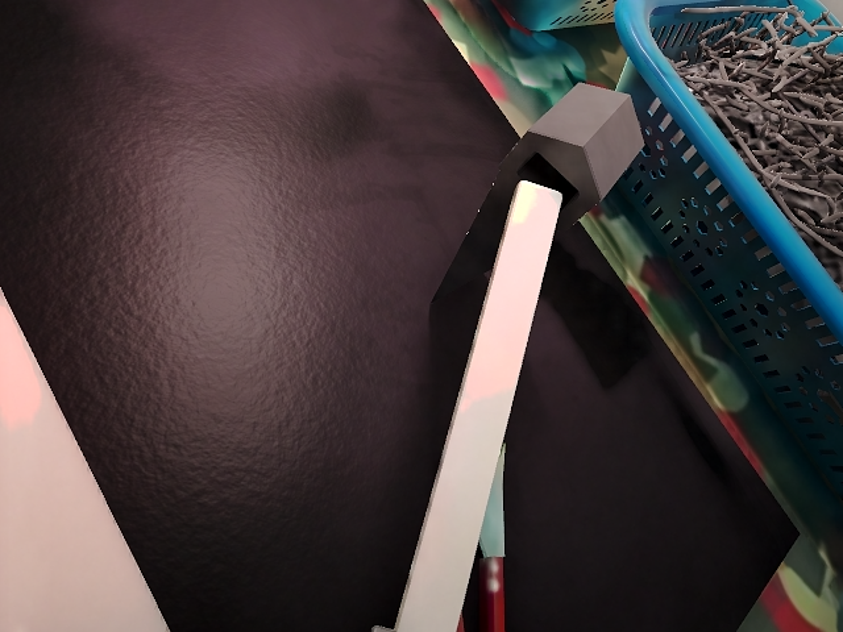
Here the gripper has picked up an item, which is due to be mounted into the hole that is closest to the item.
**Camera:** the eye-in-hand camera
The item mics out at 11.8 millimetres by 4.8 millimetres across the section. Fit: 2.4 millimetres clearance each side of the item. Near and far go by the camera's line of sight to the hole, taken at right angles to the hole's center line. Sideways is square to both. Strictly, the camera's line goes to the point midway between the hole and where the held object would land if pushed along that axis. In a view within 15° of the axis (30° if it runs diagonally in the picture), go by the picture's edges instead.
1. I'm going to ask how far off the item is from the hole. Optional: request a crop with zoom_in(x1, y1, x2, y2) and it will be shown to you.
zoom_in(370, 140, 610, 380)
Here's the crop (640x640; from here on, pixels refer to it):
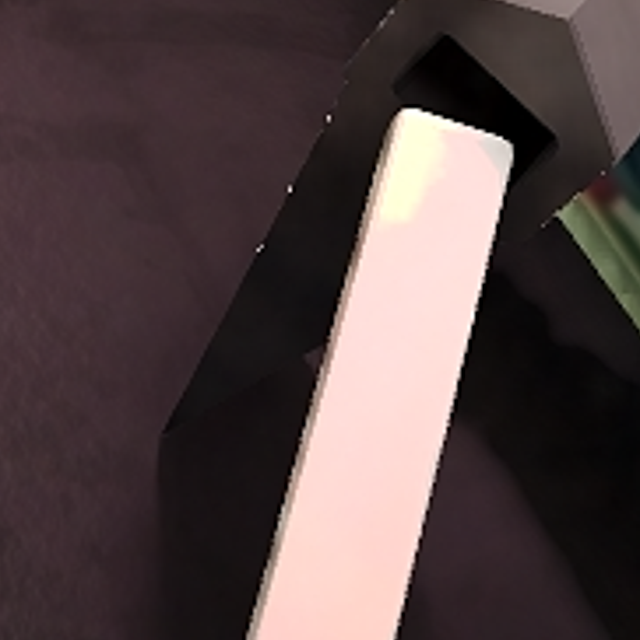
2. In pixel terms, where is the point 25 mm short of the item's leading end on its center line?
(392, 363)
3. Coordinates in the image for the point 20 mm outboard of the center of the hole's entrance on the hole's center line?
(379, 217)
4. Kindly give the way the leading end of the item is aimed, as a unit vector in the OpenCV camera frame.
[0.28, -0.91, 0.31]
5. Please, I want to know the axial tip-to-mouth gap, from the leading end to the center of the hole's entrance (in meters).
0.0043
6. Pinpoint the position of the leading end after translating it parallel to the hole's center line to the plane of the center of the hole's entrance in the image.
(471, 111)
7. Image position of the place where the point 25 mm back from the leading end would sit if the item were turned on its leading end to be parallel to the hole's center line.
(328, 266)
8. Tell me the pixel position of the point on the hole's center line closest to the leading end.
(454, 136)
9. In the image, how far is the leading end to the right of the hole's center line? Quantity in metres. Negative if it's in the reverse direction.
-0.0004
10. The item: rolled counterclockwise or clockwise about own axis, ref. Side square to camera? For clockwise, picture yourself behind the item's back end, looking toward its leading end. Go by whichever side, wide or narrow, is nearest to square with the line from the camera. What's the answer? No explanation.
clockwise
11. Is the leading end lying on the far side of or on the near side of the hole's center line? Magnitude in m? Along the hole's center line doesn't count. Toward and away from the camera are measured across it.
0.0002 m to the near side
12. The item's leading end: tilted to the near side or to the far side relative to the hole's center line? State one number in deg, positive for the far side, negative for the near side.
-17
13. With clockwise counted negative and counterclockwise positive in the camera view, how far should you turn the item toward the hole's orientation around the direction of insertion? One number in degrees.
-11°
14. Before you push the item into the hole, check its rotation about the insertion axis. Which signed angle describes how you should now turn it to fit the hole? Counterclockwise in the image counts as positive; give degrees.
-11°
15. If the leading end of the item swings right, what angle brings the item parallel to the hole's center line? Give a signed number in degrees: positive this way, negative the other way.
24
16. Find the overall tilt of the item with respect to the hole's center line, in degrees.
29
